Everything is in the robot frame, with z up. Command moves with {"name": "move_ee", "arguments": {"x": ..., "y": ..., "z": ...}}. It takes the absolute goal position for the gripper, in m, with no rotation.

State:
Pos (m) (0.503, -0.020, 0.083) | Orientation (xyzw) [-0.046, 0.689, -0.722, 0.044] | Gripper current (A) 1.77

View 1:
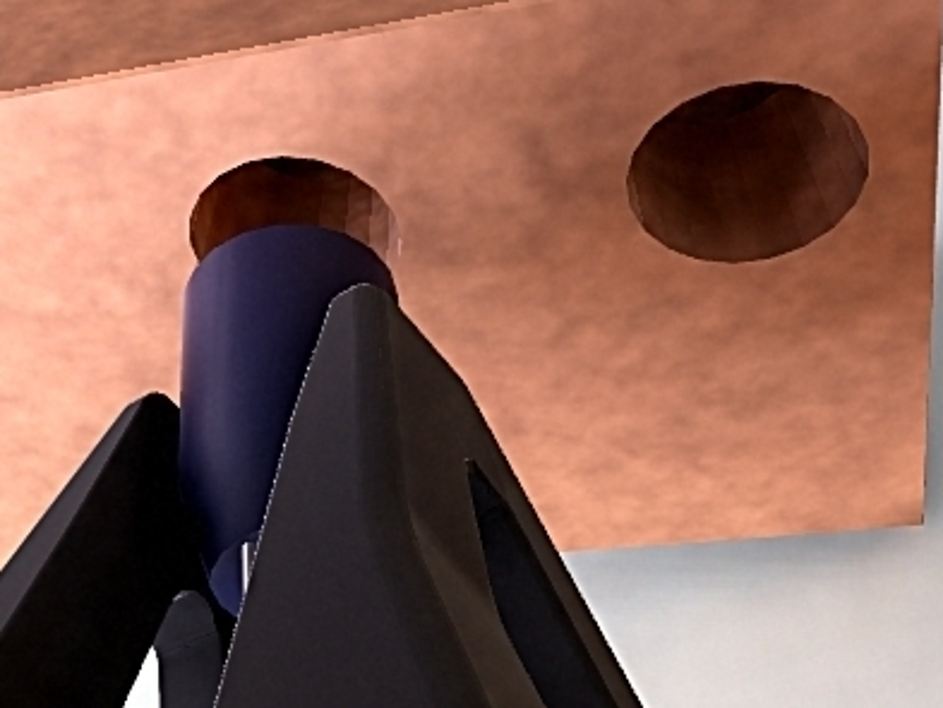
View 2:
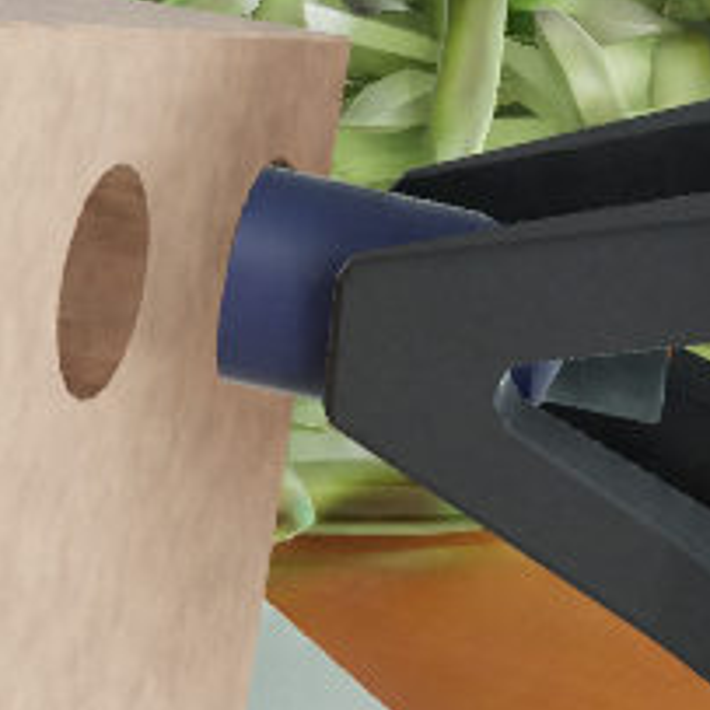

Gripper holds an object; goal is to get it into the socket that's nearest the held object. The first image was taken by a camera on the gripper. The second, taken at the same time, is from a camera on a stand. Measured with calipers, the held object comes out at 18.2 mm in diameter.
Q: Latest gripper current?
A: 1.77 A
